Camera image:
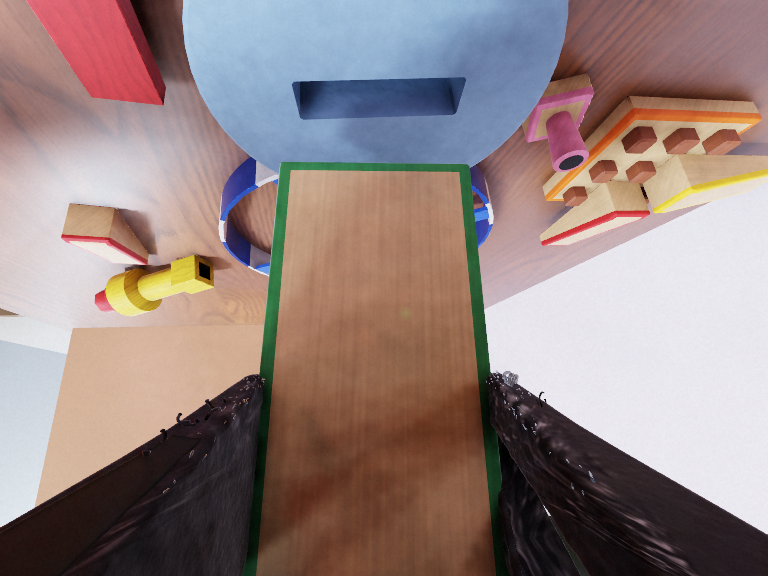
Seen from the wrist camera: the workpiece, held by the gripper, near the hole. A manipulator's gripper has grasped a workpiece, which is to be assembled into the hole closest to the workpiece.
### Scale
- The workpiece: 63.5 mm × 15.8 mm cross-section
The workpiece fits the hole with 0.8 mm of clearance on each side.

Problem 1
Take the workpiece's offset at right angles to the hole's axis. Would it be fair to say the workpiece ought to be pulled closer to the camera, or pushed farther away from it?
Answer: pushed

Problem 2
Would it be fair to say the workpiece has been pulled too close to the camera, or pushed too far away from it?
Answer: pulled

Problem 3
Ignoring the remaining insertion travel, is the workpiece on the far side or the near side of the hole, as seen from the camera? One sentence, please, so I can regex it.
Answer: It is on the near side.

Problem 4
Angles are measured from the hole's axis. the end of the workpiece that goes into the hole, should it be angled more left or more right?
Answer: left

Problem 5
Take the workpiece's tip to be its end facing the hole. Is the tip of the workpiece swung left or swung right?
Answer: It's swung right.

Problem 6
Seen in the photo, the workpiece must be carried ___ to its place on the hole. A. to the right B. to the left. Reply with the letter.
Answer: A
